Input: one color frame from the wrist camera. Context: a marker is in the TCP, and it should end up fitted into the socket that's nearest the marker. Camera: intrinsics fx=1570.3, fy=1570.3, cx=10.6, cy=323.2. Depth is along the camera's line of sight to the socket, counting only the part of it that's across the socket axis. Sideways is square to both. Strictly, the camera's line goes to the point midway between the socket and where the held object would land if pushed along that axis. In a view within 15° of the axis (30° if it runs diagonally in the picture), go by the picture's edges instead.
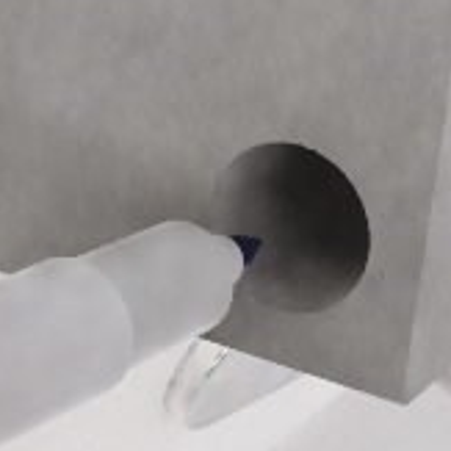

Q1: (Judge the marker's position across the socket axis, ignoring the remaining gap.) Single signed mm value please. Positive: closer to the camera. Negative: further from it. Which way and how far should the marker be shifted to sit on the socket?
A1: 1.7
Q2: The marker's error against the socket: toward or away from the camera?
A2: Away
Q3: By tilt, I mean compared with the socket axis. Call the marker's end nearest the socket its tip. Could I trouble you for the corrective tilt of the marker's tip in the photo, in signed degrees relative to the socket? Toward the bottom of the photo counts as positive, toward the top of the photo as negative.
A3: -3°
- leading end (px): (258, 242)
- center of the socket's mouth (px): (287, 229)
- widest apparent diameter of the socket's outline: 179 px
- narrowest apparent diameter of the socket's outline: 152 px
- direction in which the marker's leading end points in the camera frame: [0.62, -0.27, 0.74]
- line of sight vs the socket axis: 33 deg
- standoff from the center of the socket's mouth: 2.7 mm
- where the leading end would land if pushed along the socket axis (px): (272, 234)
